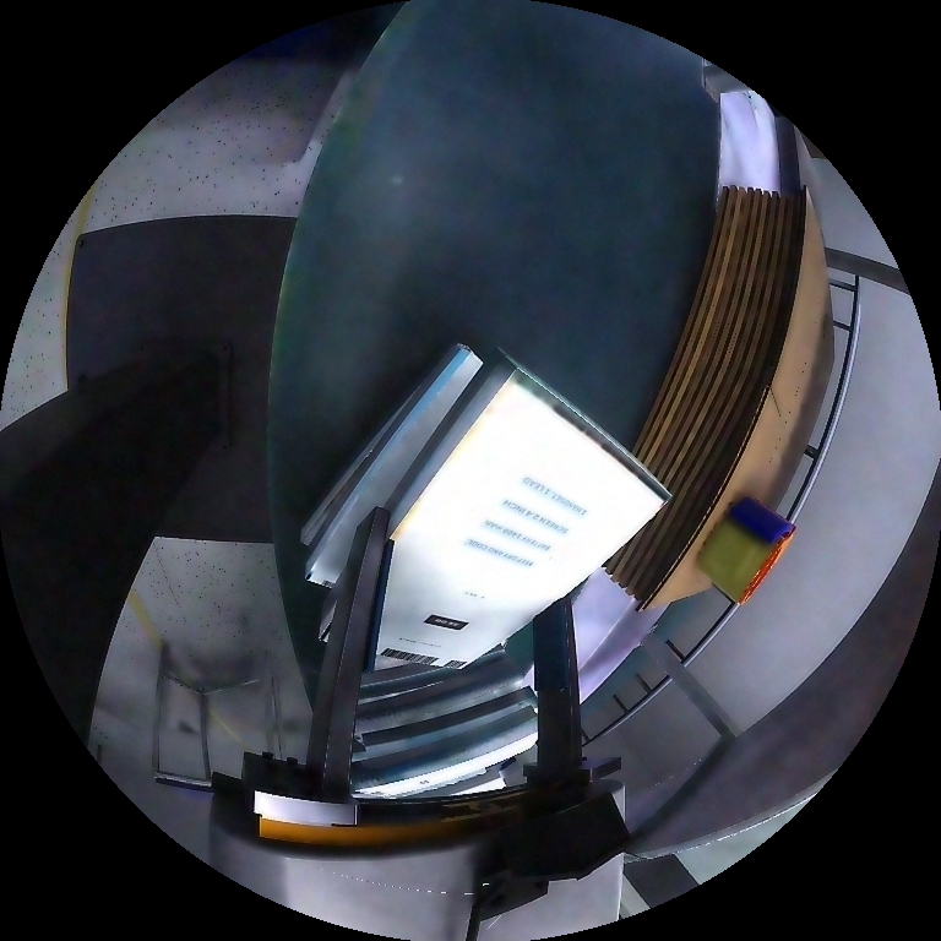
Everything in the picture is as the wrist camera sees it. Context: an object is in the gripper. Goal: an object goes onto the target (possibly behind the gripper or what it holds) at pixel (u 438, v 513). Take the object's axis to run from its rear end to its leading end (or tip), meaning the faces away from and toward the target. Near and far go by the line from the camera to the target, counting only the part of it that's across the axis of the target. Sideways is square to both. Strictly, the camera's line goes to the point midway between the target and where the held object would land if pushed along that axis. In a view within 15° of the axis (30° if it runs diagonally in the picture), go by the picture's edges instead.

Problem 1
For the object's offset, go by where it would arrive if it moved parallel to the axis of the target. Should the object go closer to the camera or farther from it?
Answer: Farther
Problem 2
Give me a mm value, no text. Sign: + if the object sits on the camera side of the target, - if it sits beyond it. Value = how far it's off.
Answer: 6.5
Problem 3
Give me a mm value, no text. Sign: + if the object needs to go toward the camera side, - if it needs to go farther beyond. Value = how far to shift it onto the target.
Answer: -6.5
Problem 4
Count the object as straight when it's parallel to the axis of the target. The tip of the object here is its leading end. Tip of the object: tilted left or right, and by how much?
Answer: Right by 14°
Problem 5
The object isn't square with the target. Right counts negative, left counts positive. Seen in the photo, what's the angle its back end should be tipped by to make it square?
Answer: -14°
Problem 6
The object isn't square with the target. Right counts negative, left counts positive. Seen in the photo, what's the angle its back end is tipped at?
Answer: 14°
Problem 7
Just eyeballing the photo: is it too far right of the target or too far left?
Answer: It's too far right.
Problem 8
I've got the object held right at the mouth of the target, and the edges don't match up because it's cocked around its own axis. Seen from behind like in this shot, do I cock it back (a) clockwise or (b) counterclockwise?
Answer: a
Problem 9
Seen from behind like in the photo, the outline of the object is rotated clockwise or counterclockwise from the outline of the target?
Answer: counterclockwise
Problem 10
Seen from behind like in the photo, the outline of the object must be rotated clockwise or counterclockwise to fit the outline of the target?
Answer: clockwise
